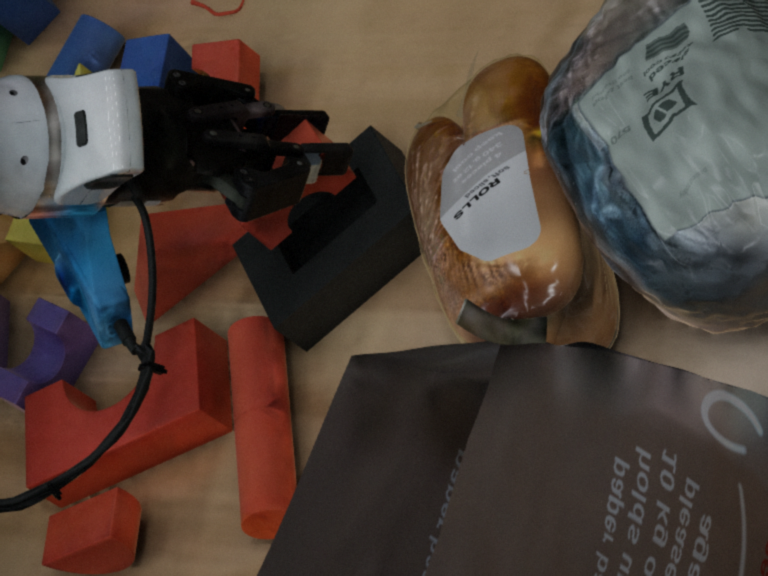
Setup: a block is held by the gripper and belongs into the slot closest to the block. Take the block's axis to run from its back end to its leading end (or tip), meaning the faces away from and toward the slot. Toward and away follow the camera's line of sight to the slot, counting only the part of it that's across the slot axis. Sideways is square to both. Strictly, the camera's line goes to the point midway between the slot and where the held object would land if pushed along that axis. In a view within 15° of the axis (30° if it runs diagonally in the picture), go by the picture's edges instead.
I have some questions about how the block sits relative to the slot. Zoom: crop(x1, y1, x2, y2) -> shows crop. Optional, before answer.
crop(210, 90, 460, 340)
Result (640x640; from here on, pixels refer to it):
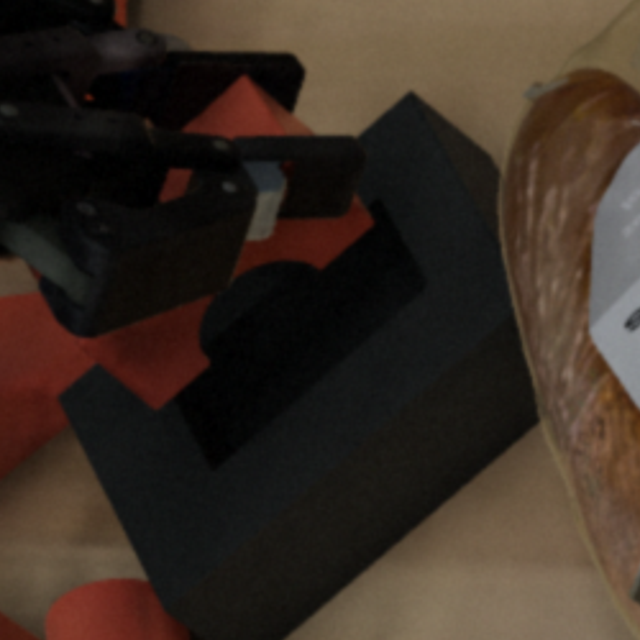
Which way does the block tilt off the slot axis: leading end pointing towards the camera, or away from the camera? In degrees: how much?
away, 4°
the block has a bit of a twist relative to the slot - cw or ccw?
ccw
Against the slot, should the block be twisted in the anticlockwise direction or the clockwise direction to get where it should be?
clockwise
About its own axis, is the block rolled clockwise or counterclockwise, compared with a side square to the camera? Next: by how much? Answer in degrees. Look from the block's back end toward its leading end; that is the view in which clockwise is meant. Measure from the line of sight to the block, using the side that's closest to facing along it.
clockwise, 12°
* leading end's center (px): [238, 274]
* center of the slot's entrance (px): [295, 334]
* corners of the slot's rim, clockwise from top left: [165, 381], [379, 196], [429, 285], [212, 472]
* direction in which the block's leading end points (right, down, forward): [0.51, 0.43, 0.75]
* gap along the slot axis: 28.5 mm
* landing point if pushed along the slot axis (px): [302, 323]
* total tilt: 4°
